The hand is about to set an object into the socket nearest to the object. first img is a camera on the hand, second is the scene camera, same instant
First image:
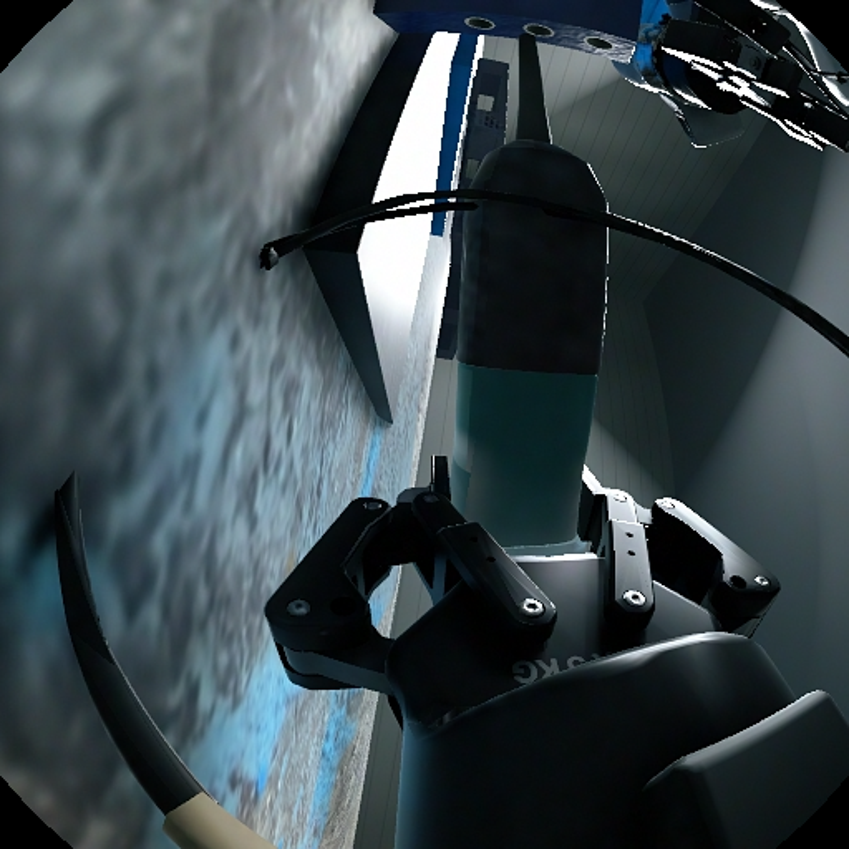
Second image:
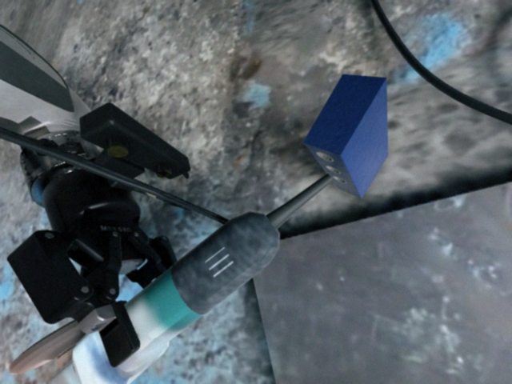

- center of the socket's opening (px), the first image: (538, 30)
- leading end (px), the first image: (526, 38)
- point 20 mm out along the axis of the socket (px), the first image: (532, 66)
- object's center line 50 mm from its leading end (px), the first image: (533, 125)
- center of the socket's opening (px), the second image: (333, 169)
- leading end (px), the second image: (329, 177)
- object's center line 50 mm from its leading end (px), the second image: (282, 213)
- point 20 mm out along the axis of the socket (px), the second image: (320, 191)
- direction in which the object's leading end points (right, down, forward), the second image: [0.79, -0.61, -0.04]
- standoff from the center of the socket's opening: 5.6 mm
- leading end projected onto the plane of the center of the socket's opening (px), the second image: (333, 171)
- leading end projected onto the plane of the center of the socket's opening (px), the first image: (528, 28)
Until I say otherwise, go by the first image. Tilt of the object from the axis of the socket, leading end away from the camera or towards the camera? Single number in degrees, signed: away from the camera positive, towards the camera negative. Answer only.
+20
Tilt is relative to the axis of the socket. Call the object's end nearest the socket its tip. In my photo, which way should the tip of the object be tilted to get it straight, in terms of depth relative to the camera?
Toward the camera
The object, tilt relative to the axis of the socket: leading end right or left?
left
